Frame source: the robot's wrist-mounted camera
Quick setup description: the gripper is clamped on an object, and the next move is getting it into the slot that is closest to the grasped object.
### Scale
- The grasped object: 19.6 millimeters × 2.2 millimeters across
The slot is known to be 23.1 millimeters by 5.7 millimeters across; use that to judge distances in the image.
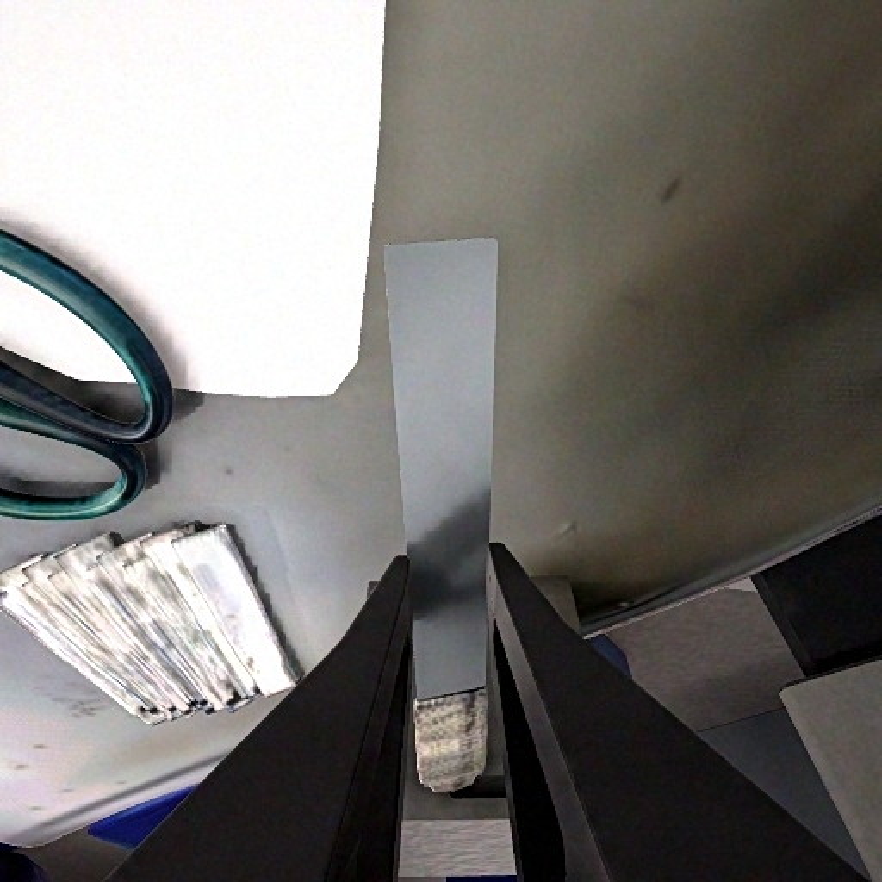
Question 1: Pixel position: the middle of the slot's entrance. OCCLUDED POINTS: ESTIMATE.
(488, 786)

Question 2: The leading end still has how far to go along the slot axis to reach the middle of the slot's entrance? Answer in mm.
0 mm

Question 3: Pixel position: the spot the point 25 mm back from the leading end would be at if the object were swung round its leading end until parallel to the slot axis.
(450, 749)

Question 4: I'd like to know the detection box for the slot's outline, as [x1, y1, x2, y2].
[448, 775, 528, 798]

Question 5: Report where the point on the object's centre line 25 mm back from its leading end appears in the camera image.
(451, 736)

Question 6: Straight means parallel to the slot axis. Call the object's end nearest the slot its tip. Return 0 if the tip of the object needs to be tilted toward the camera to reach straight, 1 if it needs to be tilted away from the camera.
1

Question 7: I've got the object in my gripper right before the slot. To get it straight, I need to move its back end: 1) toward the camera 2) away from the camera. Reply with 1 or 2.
1

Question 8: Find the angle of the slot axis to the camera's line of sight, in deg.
19

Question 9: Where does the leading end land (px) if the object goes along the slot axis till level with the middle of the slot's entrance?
(452, 787)

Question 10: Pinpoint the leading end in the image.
(452, 786)

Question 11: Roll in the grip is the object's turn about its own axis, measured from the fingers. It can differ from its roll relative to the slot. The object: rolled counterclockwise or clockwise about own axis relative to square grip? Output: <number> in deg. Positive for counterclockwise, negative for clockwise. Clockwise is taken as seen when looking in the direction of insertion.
12

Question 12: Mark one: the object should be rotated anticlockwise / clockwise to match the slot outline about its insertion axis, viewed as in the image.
clockwise

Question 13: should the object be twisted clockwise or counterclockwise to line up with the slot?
clockwise

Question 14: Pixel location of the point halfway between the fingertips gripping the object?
(449, 570)
